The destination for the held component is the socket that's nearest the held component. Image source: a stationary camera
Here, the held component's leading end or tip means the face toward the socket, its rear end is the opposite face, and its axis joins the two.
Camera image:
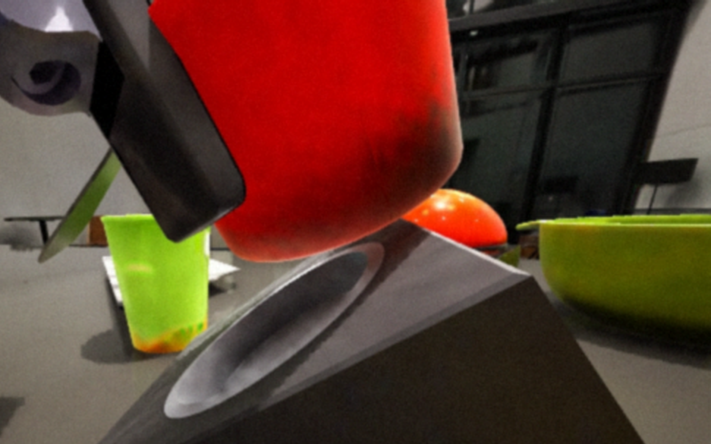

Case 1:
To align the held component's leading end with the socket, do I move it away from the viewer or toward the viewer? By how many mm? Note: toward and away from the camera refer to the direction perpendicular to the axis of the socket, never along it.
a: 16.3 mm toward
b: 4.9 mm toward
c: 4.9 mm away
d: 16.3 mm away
b
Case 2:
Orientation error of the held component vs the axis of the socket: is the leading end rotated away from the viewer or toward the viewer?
away
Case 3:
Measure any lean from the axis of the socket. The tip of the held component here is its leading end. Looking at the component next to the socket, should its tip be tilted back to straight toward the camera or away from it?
Its tip should be tilted back toward the camera.
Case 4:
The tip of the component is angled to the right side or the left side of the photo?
It is angled to the left side.
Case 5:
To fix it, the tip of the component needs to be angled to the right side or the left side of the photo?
It needs to be angled to the right side.
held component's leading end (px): (331, 203)
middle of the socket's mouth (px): (266, 320)
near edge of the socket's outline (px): (261, 368)
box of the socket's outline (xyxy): [177, 251, 368, 404]
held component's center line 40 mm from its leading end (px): (258, 13)
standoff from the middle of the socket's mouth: 13.2 mm
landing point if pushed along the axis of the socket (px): (362, 246)
